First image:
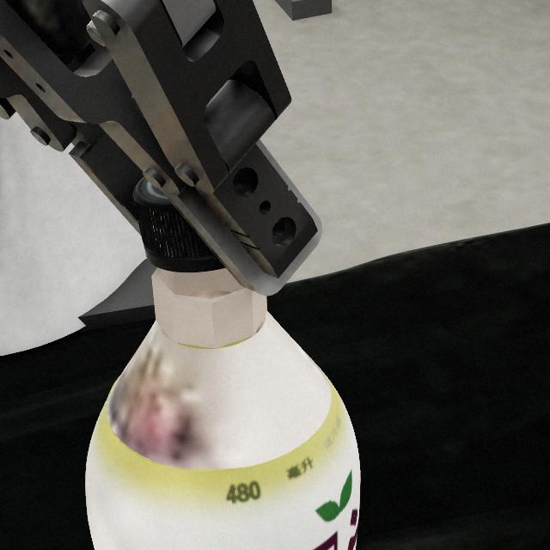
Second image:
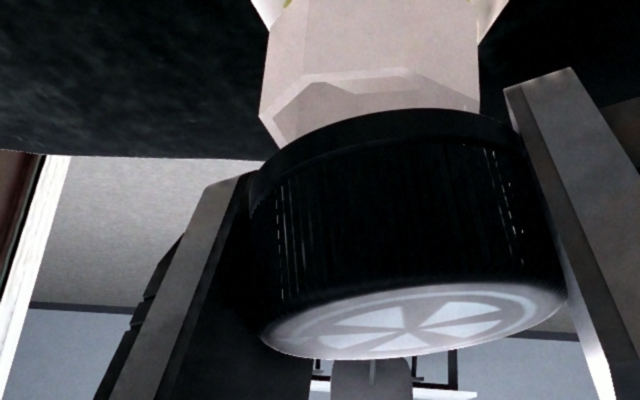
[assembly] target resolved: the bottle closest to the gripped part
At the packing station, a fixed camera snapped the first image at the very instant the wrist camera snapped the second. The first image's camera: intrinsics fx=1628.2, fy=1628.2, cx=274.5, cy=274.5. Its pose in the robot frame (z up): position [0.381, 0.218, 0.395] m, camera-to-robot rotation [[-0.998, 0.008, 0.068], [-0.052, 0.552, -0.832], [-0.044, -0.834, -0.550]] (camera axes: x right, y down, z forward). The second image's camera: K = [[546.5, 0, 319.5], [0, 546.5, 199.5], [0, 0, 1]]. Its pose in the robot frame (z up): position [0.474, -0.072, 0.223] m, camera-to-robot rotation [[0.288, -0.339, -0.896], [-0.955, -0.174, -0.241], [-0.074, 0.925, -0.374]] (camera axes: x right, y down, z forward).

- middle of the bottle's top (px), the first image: [208, 271]
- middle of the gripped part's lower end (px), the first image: [213, 241]
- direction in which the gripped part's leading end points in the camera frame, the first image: [0.17, 0.89, 0.43]
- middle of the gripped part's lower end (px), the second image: [387, 190]
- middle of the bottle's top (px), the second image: [370, 132]
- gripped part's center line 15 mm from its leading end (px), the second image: [407, 318]
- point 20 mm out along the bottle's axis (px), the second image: [363, 304]
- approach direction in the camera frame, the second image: [0.07, -0.92, 0.37]
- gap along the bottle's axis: 6.3 mm
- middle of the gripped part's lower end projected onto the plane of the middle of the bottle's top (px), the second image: [388, 142]
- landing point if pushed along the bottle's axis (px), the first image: [215, 264]
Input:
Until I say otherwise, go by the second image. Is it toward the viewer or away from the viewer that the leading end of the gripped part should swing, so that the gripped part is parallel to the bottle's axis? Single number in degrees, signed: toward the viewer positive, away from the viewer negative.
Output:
5
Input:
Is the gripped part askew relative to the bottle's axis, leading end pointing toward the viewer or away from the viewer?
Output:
away
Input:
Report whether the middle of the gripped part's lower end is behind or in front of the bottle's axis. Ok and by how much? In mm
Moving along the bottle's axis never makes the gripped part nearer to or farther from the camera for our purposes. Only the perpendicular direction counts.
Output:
behind, 2.4 mm
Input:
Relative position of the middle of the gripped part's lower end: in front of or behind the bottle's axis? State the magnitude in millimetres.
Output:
behind, 2.4 mm
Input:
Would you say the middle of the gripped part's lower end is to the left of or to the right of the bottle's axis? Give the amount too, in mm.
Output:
right, 2.1 mm
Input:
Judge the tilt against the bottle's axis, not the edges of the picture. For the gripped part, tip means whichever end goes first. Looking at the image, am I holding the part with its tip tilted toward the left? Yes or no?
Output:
Yes
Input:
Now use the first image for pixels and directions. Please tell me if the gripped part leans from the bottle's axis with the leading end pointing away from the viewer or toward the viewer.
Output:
toward
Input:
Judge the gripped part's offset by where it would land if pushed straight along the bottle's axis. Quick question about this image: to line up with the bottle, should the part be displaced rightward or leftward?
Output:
It should be displaced leftward.
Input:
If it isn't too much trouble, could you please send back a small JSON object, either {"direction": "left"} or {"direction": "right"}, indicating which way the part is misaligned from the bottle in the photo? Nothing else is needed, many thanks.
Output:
{"direction": "right"}
